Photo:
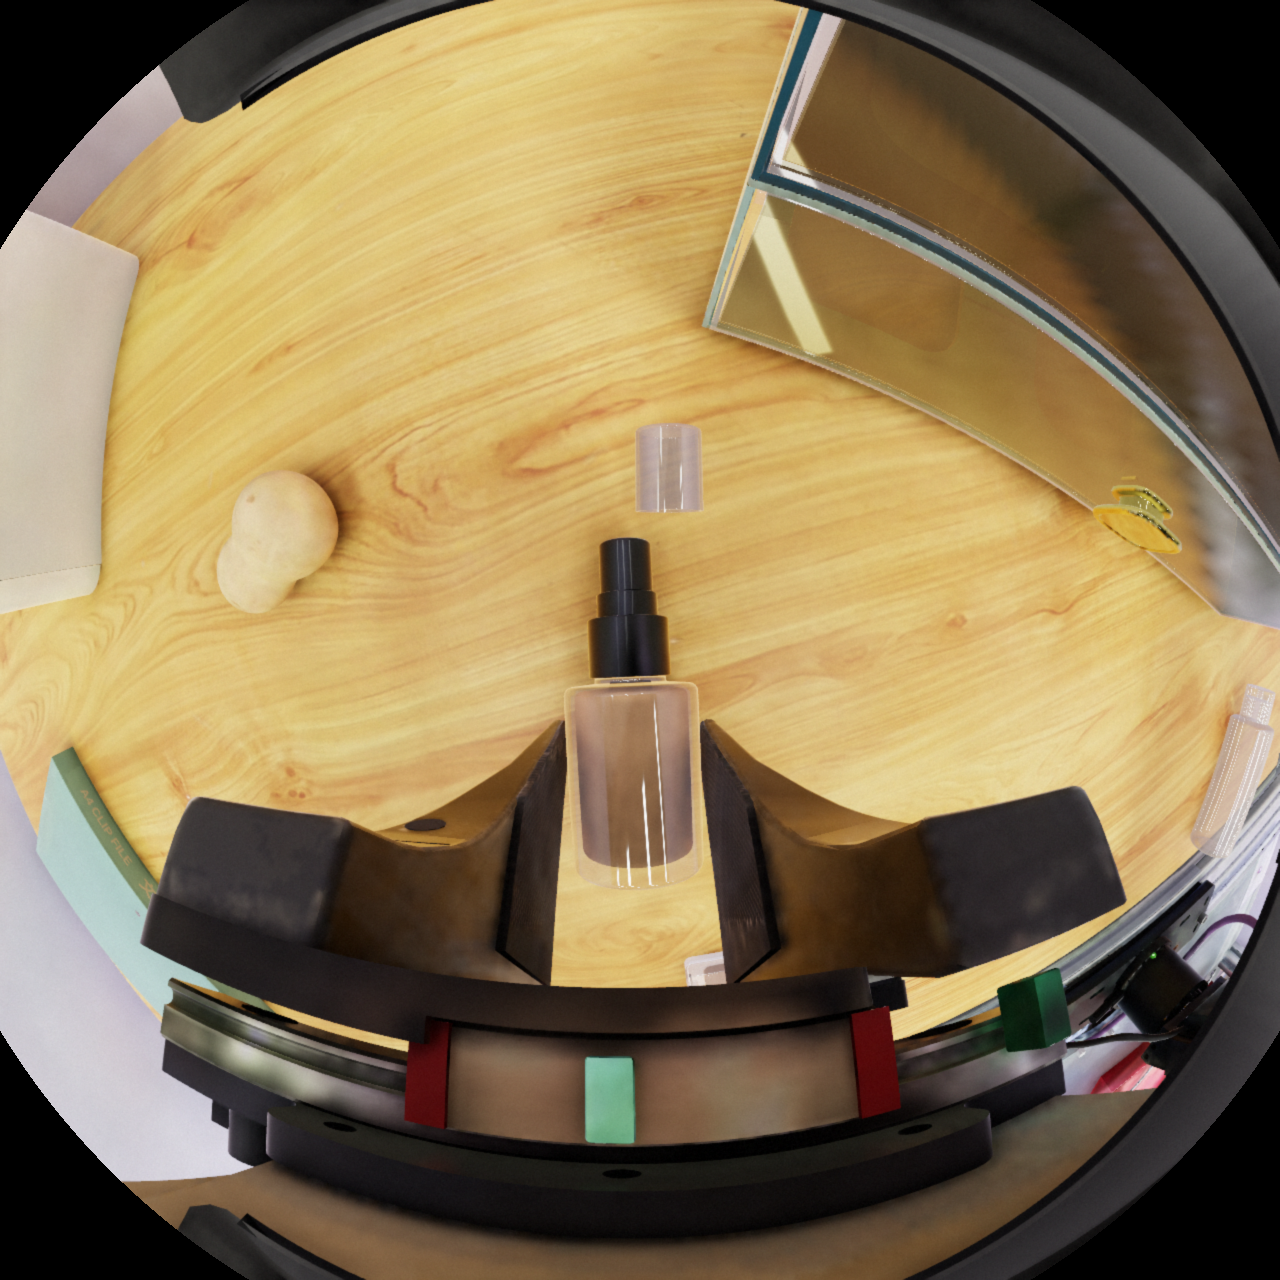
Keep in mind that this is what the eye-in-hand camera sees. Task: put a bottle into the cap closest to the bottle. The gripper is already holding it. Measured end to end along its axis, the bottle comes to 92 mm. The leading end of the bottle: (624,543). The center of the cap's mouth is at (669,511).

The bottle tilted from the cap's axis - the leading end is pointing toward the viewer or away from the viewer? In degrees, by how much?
16° away
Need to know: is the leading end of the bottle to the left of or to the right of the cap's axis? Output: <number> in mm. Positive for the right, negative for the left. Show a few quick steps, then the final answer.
Leading end at (624,543), cap at (669,511)
Gap along the axis ≈ 9.1 mm
Pushed straight in, it lands at (624,511)
Its miss has a component of 45.3 px to the left
Scale that way ≈ 3.53 px/mm
Offset = 45.3 / 3.53 = 12.8 mm
Final answer: -12.8
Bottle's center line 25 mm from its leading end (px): (628,631)
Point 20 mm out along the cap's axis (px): (669,580)
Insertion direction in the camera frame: [-0.01, -0.98, -0.20]
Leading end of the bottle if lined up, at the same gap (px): (669,542)
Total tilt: 16°
